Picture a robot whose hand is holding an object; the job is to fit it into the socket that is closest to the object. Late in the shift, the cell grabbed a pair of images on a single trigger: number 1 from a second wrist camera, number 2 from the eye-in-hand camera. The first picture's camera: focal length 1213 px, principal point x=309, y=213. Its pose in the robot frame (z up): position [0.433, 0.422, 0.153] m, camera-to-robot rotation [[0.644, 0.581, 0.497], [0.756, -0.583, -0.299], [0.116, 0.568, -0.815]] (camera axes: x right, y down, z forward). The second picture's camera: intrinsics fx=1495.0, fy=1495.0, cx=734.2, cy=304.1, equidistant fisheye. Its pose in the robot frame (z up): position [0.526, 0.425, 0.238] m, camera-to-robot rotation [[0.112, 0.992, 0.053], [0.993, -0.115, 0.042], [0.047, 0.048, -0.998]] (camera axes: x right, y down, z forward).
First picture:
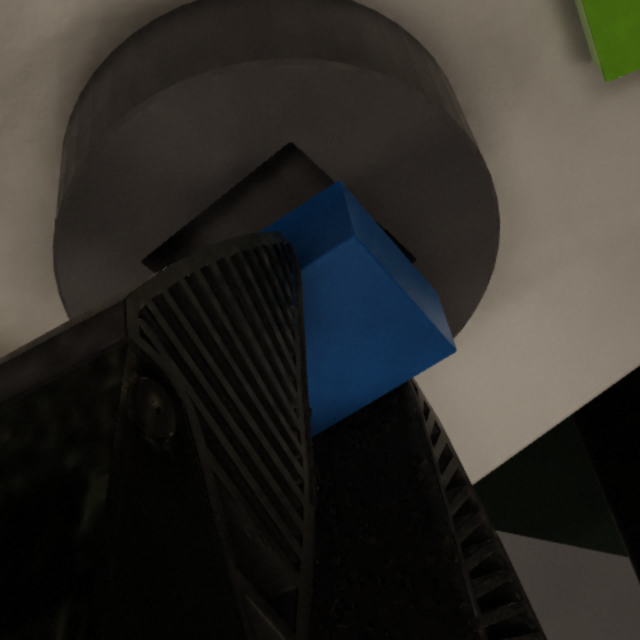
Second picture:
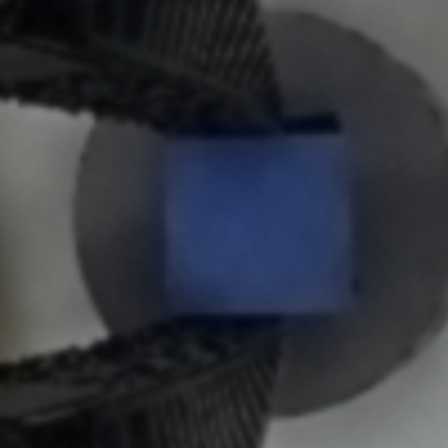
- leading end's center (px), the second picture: x=270, y=224
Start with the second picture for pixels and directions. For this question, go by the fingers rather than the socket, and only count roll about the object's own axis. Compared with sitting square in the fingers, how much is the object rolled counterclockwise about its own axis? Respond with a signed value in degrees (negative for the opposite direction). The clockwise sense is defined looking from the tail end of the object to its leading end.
1
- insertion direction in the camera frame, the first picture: [-0.12, -0.57, 0.81]
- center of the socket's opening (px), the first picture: x=281, y=260
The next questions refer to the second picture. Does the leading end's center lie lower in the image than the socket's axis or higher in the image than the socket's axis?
lower
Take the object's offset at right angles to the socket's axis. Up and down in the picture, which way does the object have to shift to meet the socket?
Up
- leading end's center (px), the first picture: x=315, y=285
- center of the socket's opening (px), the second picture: x=259, y=214
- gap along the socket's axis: 6.8 mm
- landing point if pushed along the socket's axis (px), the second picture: x=282, y=225
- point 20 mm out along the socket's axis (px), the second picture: x=220, y=212
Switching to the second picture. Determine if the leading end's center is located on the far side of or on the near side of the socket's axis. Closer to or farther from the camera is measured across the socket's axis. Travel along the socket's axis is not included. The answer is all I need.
near side
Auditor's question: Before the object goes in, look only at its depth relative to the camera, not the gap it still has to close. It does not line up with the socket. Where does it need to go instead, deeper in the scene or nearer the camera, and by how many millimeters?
Deeper in the scene, 3.6 mm
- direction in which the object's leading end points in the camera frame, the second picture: [-0.05, -0.06, 1.00]
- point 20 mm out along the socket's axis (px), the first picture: x=296, y=358
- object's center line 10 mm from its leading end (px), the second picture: x=252, y=225
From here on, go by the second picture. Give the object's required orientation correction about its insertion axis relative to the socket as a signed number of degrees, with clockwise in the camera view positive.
-6°
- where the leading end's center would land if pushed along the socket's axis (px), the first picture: x=309, y=255
